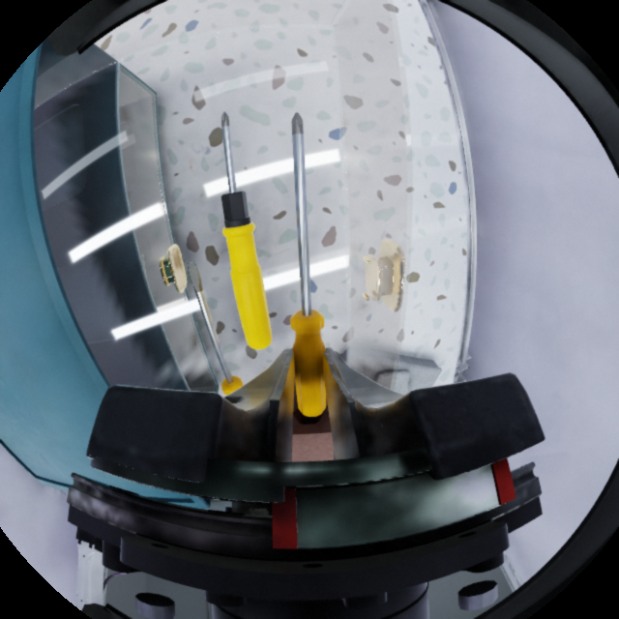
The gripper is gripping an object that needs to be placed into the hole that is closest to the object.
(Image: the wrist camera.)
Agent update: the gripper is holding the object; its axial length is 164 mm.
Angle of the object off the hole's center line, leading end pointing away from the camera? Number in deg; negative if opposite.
-3
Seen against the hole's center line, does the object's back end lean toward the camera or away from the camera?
Away
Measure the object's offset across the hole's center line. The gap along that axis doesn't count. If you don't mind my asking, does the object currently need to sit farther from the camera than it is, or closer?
closer
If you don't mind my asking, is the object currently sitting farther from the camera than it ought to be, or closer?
farther
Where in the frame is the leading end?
(312, 408)
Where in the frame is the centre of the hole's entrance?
(308, 413)
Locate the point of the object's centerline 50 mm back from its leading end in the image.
(308, 344)
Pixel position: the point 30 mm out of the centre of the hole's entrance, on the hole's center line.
(306, 380)
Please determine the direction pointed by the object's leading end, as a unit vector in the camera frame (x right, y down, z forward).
[0.04, 0.90, 0.42]
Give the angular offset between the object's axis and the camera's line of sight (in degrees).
43°
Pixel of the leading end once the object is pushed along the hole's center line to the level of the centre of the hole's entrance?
(312, 410)
